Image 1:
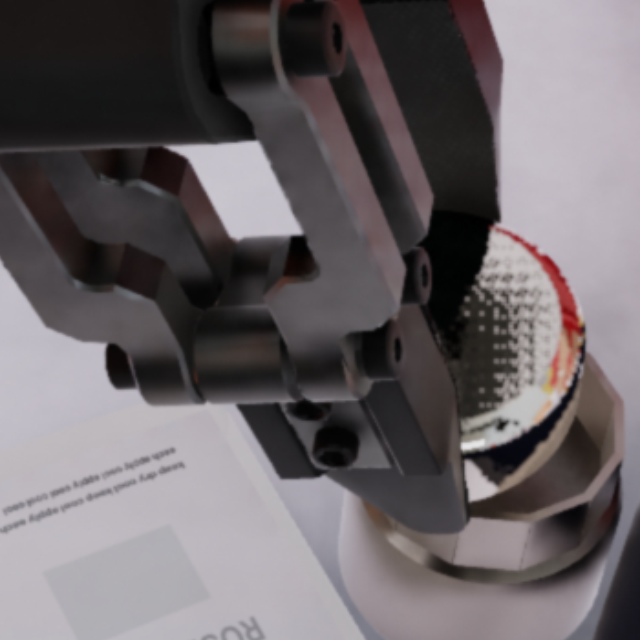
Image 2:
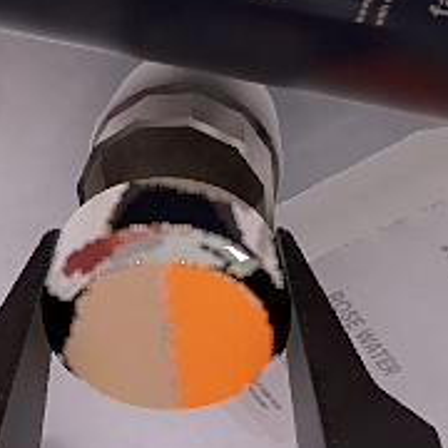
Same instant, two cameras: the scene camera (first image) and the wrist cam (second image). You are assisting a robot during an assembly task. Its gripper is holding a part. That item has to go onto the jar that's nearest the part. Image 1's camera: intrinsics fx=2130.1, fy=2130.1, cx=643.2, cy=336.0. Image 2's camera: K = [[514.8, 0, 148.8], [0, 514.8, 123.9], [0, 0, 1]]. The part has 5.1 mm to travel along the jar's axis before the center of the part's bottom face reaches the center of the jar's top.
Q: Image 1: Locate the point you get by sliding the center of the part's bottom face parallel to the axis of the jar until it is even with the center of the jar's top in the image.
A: (430, 400)

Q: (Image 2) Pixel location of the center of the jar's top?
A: (173, 208)

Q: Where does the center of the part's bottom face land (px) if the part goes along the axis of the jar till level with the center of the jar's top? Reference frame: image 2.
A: (170, 253)

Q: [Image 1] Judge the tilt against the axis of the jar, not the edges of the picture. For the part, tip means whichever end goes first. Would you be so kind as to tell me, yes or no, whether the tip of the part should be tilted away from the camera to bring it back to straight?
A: No

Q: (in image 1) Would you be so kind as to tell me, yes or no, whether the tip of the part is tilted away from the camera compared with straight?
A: Yes

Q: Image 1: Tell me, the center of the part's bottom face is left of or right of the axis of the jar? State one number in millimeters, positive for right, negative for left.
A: -9.9

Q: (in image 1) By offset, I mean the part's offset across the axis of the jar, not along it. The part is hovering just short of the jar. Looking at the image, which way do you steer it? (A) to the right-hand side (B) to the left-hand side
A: A

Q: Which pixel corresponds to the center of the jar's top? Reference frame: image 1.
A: (500, 416)

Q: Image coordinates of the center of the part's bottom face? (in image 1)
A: (434, 377)

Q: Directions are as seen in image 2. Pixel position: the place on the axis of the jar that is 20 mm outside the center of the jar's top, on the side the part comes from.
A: (155, 284)

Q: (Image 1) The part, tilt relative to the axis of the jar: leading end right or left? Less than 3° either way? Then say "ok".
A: Right

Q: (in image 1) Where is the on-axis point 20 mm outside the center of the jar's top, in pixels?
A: (520, 324)

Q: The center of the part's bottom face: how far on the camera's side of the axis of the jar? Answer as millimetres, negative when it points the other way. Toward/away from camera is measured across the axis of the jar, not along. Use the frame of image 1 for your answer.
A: -0.5

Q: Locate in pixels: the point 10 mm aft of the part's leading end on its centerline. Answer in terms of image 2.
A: (165, 316)

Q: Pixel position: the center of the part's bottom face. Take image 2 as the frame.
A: (166, 271)

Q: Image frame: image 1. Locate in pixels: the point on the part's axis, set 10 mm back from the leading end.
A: (435, 337)

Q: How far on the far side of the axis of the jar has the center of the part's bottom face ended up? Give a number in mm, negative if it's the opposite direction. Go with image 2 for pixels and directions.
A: 9.9
